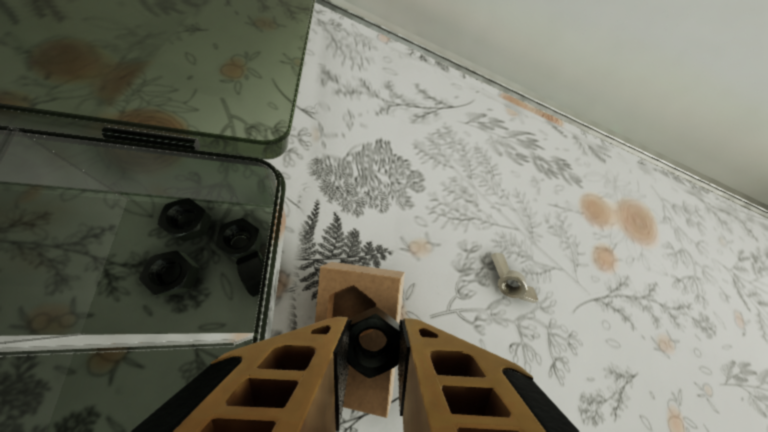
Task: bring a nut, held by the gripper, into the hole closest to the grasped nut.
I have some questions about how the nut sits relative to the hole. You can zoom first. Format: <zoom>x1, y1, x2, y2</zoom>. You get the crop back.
<zoom>300, 250, 470, 420</zoom>
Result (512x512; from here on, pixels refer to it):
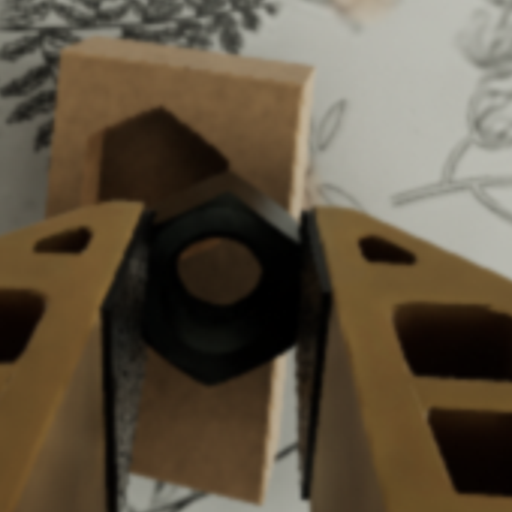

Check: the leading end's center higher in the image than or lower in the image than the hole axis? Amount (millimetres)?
3.6 mm lower

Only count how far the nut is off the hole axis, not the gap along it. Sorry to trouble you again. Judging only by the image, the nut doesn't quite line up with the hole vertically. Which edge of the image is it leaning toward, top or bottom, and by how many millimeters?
Bottom, 3.6 mm

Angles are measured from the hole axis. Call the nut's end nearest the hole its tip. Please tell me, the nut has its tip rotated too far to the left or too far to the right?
Too far to the left.

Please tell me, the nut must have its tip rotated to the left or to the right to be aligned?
To the right.
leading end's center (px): (220, 255)
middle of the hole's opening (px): (152, 189)
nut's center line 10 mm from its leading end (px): (217, 289)
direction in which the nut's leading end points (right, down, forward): [-0.01, 0.09, 1.00]

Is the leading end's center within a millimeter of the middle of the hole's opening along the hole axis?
no
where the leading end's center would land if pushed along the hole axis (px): (238, 223)
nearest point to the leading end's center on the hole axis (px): (127, 217)
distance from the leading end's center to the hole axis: 12.0 mm
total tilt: 12°
